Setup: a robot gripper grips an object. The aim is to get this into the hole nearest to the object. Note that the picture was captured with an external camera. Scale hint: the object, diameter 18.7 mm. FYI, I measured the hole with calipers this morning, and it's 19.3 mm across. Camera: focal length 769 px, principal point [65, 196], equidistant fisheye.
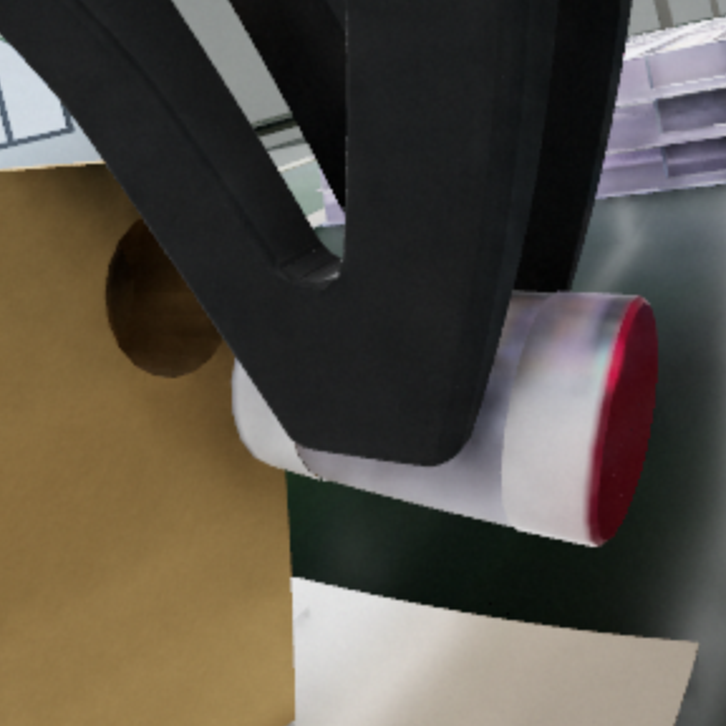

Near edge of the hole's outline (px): [105, 286]

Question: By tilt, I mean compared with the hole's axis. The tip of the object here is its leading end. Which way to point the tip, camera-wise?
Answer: Away from the camera.

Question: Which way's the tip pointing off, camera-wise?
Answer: Toward the camera.
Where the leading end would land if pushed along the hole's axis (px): [178, 359]
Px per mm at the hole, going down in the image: 8.7

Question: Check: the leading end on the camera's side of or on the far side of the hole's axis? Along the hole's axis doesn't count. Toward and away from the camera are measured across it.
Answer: Far side
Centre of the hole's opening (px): [174, 293]
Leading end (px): [292, 371]
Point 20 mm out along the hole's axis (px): [310, 292]
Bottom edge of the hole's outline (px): [168, 378]

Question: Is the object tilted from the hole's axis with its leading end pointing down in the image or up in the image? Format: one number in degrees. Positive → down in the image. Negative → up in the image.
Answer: -4.3

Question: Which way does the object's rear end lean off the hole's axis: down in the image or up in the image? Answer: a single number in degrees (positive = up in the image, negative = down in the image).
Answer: -4.3
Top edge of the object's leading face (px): [303, 275]
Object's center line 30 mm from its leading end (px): [587, 417]
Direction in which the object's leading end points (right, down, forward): [-0.57, 0.01, 0.82]
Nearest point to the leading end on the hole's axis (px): [288, 293]
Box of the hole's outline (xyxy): [104, 208, 234, 378]
